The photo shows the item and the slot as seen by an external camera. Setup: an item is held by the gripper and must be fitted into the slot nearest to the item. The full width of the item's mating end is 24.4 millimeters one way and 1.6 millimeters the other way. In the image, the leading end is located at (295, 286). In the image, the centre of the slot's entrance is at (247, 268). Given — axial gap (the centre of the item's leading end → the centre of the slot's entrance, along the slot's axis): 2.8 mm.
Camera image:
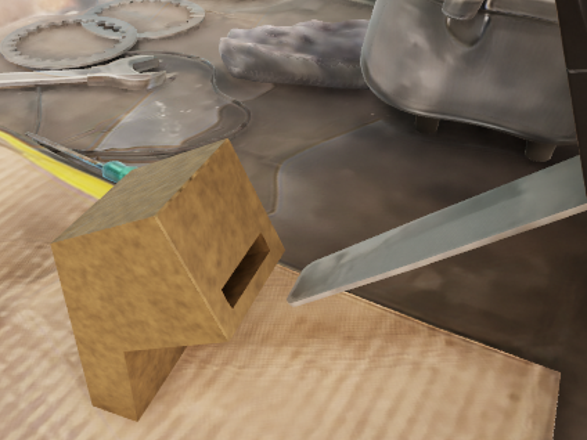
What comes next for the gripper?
Tilt the item's rear end 10° down in the image and 6° away from the camera, pivoting on its leading end. Move the item 0.8 cm up in the image and 2.1 cm towards the camera. Then guide it straight in.
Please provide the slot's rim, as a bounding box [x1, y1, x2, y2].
[220, 231, 270, 309]
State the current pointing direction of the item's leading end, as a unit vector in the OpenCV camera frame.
[-0.69, 0.33, 0.64]
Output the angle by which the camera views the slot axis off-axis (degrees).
56°
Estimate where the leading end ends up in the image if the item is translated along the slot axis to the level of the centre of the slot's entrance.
(287, 287)
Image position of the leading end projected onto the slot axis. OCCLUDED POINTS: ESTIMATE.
(255, 267)
